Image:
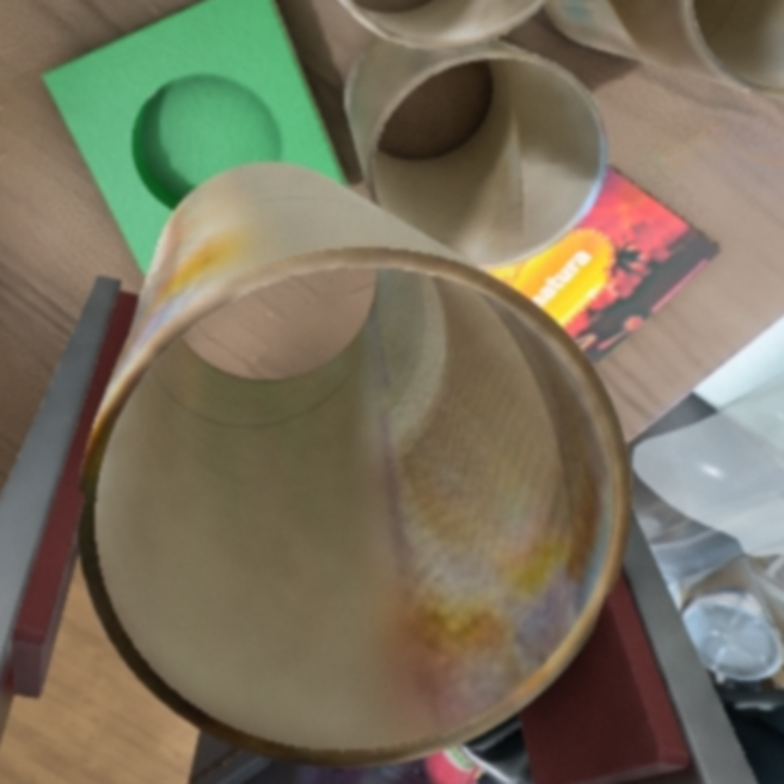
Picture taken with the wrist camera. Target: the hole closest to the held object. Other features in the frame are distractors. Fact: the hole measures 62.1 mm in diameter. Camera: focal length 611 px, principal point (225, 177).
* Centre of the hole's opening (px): (205, 149)
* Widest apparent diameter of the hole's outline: 153 px
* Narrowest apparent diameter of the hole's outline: 143 px
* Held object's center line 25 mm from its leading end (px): (280, 308)
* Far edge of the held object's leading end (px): (236, 383)
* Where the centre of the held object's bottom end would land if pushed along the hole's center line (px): (282, 169)
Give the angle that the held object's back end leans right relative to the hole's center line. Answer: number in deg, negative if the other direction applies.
5
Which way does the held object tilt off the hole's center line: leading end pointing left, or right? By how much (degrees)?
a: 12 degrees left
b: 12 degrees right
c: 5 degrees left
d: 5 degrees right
c
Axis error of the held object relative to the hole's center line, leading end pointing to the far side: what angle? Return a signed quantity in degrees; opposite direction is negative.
14
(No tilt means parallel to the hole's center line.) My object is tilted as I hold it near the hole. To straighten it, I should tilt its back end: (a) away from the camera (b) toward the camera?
a
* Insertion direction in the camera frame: [0.13, -0.32, 0.94]
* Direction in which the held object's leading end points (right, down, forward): [-0.03, -0.12, 0.99]
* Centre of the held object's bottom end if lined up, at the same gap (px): (152, 246)
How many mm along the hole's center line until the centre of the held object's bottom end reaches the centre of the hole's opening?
Unclear from this far: roughly 80 to 106 mm. A closer look would help.
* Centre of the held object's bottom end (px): (269, 276)
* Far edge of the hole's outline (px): (185, 216)
